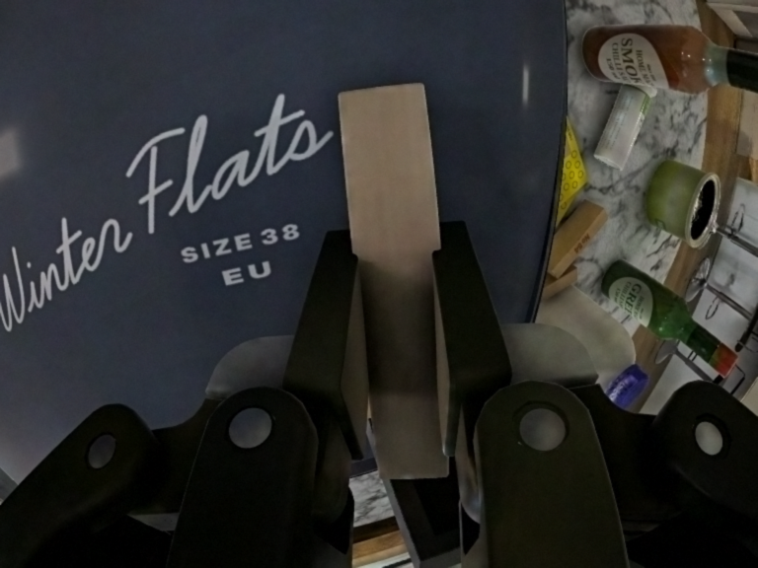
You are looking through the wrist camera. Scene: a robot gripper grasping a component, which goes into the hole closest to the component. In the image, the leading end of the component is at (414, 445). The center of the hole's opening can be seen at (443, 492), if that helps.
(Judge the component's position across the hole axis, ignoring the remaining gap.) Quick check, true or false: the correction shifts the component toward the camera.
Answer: False
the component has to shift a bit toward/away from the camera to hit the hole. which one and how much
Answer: away, 1.8 mm
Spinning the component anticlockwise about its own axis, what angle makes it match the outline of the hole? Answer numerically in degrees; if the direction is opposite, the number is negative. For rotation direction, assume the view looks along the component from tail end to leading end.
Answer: +20
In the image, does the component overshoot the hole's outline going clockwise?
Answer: Yes.
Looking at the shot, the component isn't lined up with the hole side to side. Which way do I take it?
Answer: Right
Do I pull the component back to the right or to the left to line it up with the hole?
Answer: right
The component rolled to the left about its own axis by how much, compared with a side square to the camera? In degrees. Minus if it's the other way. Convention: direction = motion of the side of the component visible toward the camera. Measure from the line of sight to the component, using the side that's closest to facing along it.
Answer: +3
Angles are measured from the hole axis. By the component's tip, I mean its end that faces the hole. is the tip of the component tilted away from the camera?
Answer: no
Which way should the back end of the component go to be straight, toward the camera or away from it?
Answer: Toward the camera, by 21°.
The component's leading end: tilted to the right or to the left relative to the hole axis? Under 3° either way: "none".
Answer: Right
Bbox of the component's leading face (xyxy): [378, 416, 448, 480]
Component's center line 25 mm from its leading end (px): (408, 350)
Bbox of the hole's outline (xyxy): [406, 452, 483, 535]
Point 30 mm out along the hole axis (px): (452, 442)
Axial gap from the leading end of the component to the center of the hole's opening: 0.0303 m
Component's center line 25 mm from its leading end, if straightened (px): (414, 375)
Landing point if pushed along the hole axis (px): (413, 495)
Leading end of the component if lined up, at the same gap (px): (452, 441)
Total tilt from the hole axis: 21°
